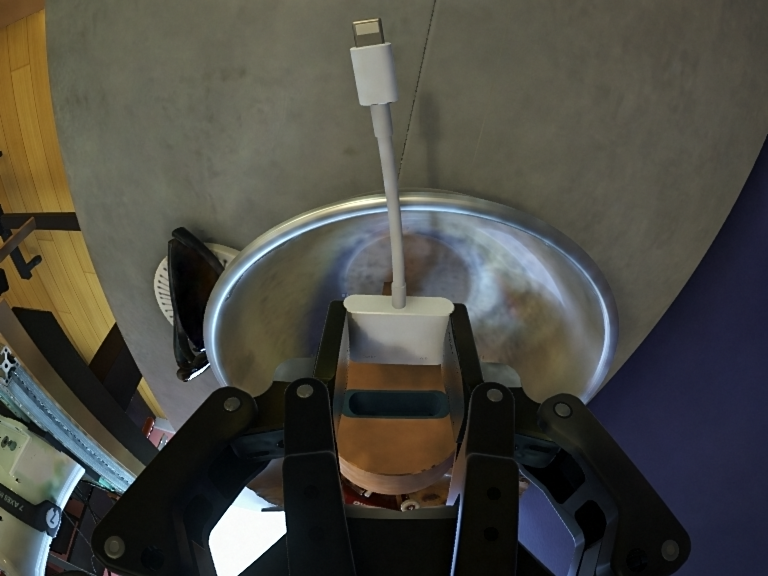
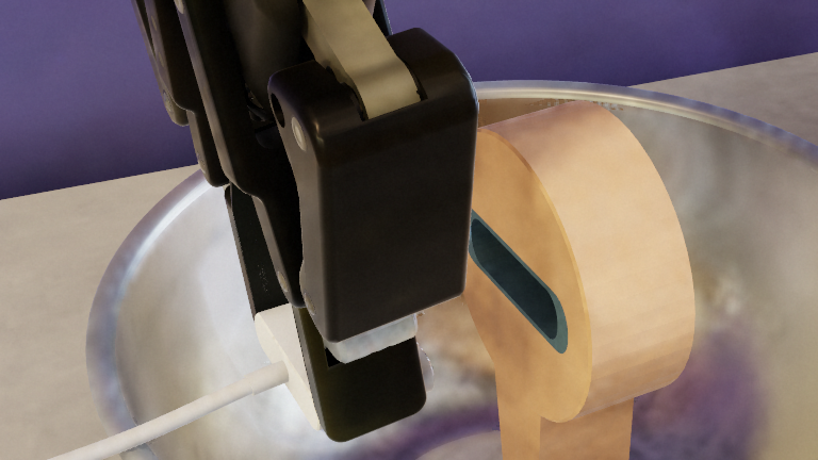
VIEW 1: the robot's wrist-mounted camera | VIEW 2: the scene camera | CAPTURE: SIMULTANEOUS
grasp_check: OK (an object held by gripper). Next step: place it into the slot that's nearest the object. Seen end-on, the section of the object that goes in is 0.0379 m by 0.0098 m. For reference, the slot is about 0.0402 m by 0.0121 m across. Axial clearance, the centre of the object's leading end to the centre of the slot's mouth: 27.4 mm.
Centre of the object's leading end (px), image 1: (396, 356)
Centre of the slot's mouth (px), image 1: (394, 404)
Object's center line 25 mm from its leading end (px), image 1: (398, 311)
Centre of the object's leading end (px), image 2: (401, 331)
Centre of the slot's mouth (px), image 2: (512, 277)
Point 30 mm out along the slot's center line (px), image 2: (388, 316)
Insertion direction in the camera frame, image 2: [0.90, -0.27, 0.33]
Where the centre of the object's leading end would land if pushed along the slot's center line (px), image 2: (513, 295)
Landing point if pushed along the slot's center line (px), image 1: (394, 394)

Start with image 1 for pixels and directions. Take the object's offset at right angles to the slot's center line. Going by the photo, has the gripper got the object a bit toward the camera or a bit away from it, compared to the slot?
A bit away from the camera, 4.9 mm.

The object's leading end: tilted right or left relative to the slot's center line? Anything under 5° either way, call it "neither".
neither

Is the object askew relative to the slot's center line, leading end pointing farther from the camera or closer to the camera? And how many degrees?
1° farther

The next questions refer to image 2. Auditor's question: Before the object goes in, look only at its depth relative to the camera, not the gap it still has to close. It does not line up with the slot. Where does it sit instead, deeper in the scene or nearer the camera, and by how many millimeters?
Deeper in the scene, 3.0 mm
